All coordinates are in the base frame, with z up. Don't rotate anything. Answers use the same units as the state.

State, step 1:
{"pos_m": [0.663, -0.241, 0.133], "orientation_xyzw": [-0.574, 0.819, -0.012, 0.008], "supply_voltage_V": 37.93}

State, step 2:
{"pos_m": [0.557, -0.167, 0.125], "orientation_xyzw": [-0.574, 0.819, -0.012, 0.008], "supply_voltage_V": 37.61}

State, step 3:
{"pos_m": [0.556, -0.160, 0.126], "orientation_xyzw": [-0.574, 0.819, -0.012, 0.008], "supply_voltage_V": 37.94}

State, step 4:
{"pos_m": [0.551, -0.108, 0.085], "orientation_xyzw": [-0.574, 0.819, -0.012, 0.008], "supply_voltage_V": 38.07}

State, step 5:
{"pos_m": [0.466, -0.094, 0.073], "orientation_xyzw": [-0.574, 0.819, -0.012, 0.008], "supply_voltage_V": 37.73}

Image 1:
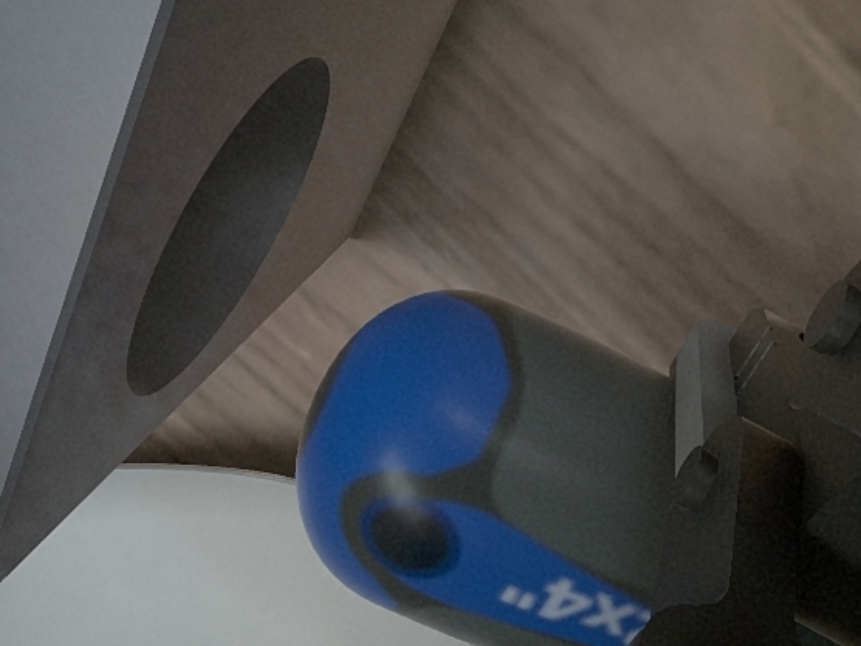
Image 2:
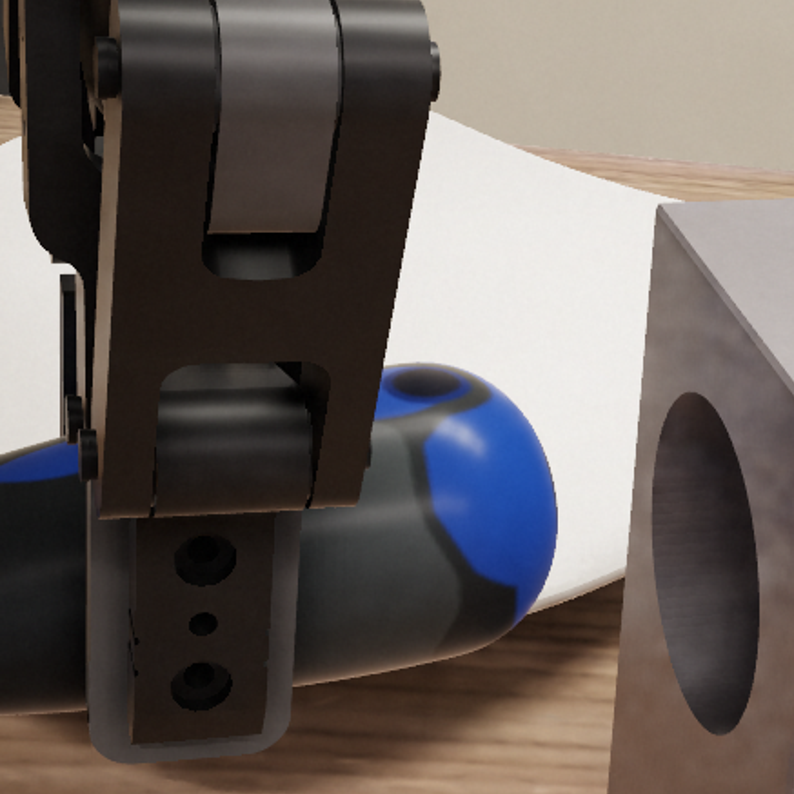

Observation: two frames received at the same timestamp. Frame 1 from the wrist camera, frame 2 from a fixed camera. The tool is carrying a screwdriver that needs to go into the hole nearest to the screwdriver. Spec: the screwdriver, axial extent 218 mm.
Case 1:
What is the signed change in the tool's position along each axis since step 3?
[-0.090, 0.066, -0.053]
